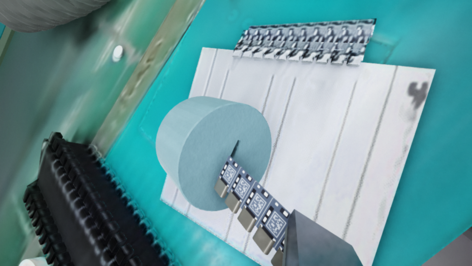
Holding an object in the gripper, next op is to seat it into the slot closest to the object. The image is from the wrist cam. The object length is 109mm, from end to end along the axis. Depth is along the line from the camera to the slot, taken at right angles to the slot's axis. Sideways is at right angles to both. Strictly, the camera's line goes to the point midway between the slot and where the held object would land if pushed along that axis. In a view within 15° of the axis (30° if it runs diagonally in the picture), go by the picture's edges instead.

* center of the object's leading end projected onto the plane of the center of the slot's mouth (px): [218, 168]
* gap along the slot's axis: 3.1 mm
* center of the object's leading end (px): [221, 170]
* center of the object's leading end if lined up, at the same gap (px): [235, 161]
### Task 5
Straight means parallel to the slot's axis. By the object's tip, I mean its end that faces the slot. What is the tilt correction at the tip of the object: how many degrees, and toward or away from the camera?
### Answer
9° away from the camera
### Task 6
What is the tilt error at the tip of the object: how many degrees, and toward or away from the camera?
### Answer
9° toward the camera
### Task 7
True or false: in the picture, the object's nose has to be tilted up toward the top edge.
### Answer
False
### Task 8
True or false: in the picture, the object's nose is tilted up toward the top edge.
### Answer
True
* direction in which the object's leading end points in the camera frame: [-0.59, -0.44, 0.68]
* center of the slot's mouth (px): [232, 159]
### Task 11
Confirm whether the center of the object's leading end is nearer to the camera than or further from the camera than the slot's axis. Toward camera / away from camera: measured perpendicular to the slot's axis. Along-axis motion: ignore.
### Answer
nearer
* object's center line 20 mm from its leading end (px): [244, 195]
